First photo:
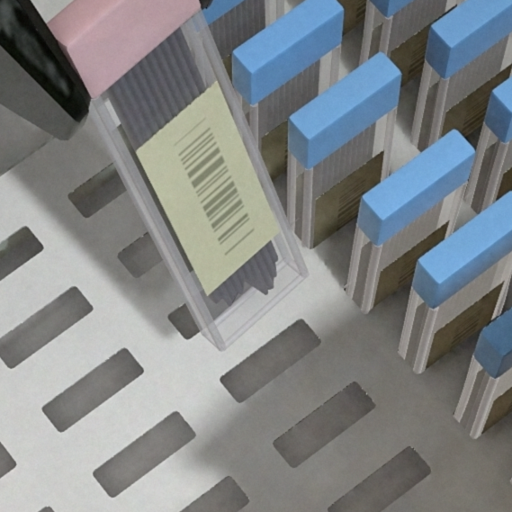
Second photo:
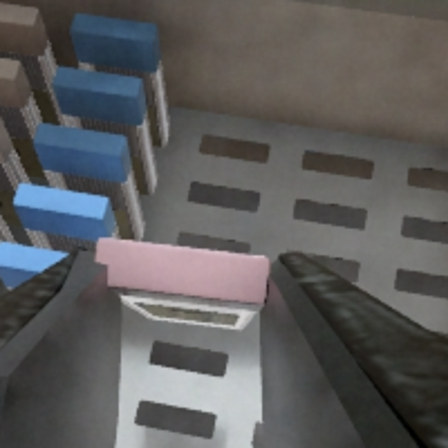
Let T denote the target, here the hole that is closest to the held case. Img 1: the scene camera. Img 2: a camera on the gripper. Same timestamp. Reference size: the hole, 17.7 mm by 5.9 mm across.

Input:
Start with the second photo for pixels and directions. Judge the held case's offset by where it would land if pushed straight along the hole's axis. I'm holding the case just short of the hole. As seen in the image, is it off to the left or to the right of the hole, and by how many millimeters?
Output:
To the right, 3.3 mm
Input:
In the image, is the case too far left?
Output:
No
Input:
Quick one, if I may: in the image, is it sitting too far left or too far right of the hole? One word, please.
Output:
right
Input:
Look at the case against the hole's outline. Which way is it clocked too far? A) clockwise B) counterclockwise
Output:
B
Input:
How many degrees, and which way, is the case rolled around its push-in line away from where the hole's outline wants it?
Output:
4° counterclockwise.
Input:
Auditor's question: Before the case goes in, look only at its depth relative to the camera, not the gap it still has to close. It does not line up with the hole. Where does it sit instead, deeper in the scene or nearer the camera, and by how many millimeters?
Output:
Nearer the camera, 0.7 mm
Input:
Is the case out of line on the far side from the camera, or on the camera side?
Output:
On the camera side, 0.7 mm.
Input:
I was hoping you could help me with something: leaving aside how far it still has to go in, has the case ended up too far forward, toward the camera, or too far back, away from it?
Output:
forward
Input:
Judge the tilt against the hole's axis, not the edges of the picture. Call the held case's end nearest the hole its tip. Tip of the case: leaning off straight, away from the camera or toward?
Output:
Away
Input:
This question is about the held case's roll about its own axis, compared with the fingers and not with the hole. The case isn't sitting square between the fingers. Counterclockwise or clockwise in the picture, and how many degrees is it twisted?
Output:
Clockwise, 7°
